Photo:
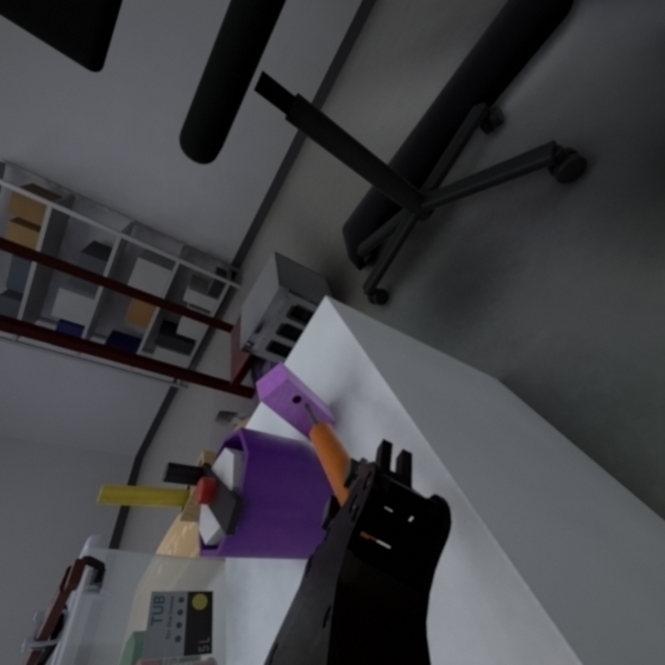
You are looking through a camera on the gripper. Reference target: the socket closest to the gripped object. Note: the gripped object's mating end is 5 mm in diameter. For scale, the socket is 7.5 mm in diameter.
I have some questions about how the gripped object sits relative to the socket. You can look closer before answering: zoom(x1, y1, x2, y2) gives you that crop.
zoom(250, 360, 350, 460)
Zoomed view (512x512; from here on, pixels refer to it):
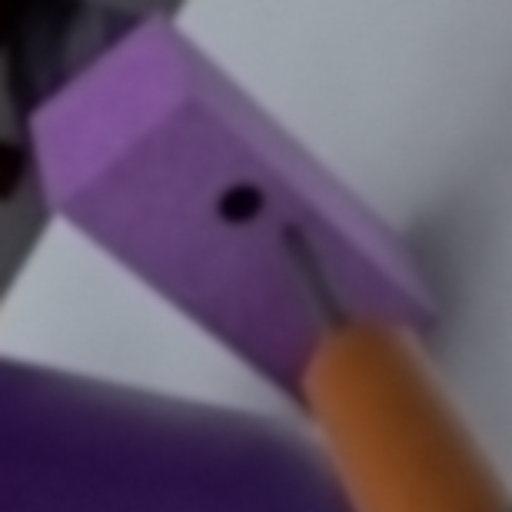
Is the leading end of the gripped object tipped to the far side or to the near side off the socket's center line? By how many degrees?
far side, 11.0°
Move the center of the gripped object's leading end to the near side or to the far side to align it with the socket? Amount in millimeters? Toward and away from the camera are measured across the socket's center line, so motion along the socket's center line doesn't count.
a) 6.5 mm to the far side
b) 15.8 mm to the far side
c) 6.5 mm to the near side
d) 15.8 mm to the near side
c
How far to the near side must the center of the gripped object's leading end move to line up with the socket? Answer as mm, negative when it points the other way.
6.5
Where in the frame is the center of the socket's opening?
(240, 203)
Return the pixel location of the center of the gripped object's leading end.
(285, 226)
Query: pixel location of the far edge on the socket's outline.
(247, 220)
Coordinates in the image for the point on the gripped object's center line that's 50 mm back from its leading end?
(372, 391)
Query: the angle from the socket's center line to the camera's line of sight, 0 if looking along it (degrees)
38.7°
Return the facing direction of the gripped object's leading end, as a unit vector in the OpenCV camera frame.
[-0.31, -0.23, 0.92]
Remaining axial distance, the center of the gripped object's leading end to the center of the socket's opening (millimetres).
1.6 mm
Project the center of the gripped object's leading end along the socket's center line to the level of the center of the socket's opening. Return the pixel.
(283, 220)
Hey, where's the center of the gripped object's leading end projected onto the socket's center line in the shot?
(243, 209)
